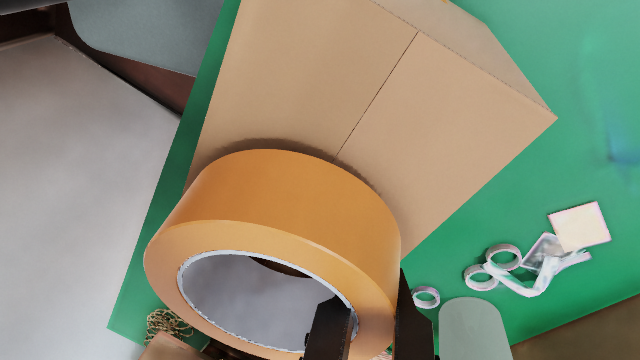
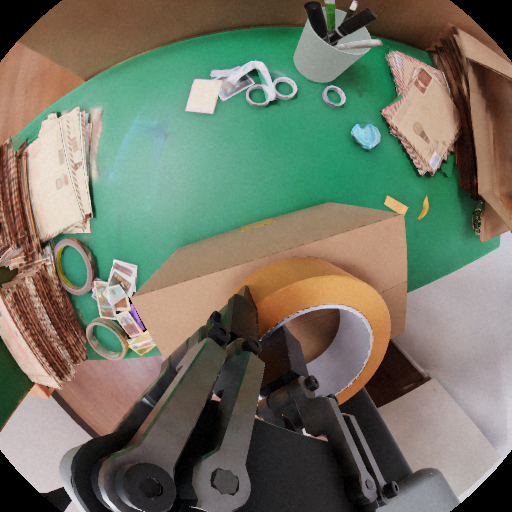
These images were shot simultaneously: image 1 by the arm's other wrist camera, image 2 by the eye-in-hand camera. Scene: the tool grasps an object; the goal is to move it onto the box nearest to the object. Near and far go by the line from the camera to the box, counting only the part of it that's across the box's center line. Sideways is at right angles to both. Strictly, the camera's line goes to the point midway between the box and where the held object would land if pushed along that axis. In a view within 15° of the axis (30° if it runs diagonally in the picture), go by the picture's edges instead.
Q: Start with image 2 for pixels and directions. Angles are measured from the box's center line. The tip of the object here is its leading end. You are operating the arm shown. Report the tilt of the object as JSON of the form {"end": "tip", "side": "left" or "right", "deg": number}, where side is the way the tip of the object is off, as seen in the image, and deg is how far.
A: {"end": "tip", "side": "left", "deg": 4.7}
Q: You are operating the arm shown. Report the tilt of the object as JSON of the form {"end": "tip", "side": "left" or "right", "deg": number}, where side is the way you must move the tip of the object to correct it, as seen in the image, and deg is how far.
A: {"end": "tip", "side": "right", "deg": 4.7}
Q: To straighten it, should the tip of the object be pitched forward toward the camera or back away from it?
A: The tip should be pitched forward toward the camera.
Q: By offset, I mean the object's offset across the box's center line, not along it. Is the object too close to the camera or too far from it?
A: Too close
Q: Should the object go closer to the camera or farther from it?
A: Farther
